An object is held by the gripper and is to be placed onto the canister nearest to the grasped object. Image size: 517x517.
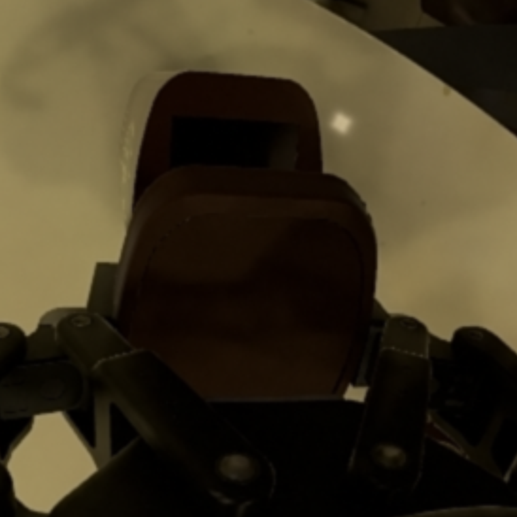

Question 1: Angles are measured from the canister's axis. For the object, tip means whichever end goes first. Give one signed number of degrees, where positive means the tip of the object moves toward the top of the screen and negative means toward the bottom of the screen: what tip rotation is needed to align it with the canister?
-10
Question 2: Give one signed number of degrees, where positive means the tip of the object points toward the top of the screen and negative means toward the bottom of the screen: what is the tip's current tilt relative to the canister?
10
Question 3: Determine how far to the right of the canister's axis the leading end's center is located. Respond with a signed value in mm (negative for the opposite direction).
-5
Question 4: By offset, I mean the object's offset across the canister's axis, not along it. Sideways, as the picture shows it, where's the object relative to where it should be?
Too far left
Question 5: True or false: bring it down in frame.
False
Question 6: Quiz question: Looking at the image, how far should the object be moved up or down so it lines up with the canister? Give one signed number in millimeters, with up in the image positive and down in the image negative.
+24 mm
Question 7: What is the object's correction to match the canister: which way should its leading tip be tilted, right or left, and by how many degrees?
Left, 5 degrees
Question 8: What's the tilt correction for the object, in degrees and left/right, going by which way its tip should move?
5° left
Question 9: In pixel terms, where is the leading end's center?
(236, 332)
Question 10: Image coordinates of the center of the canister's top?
(230, 215)
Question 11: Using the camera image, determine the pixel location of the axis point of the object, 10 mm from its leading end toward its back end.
(241, 355)
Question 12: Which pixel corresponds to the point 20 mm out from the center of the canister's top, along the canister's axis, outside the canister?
(247, 233)
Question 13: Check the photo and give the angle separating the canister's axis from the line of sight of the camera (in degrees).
21
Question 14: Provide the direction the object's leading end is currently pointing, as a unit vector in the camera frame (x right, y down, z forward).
[0.02, -0.50, 0.87]
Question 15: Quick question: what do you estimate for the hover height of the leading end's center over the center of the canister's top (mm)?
35
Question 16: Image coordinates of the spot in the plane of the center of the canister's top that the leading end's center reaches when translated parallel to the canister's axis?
(211, 284)
